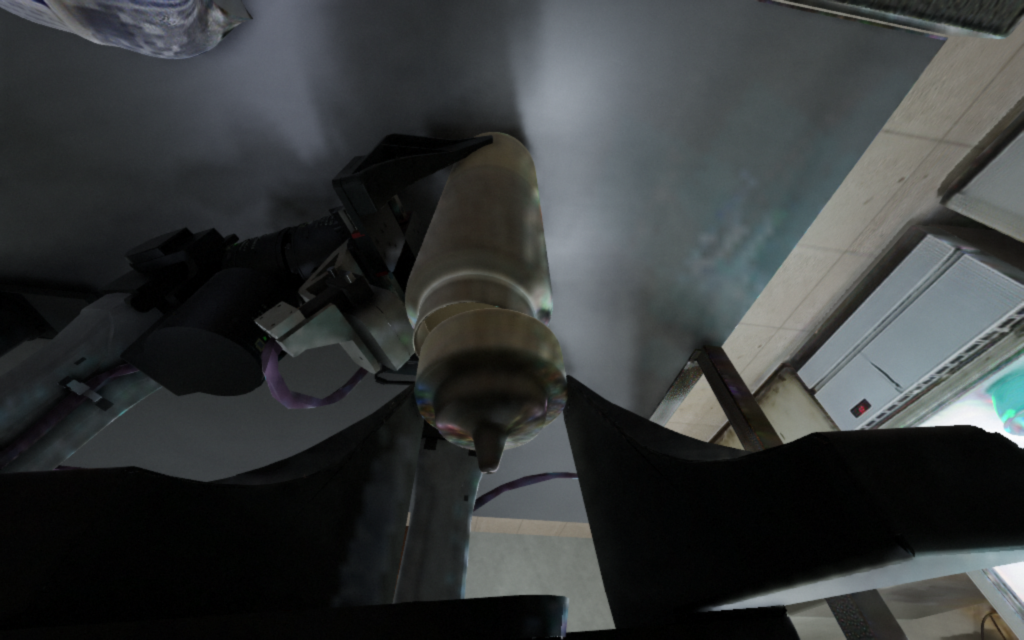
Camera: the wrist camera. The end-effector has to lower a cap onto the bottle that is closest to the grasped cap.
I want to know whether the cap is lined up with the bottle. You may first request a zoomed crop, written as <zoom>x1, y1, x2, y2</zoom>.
<zoom>330, 200, 620, 490</zoom>
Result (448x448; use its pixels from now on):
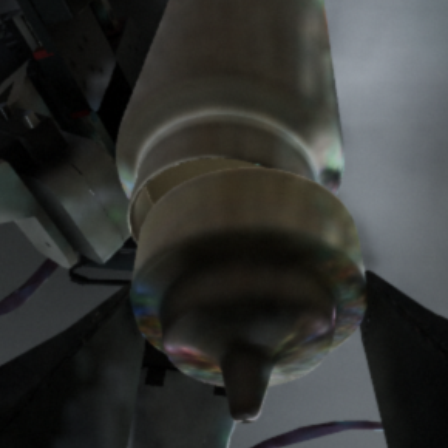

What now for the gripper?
Tilt the cap's back end 3° to the left, pivoting on its leading end. Shift the cap 7.6 mm to the left and 1.6 mm nearer to the camera. Then guide it straight on.
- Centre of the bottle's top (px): [223, 230]
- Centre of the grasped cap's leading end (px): [249, 249]
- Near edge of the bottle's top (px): [228, 154]
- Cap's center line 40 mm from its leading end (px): [251, 386]
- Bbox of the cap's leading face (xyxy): [139, 165, 357, 313]
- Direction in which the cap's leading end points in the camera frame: [-0.05, -0.66, 0.75]
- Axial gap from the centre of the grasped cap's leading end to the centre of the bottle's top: 4.7 mm
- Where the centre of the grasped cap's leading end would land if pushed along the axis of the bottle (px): [250, 236]
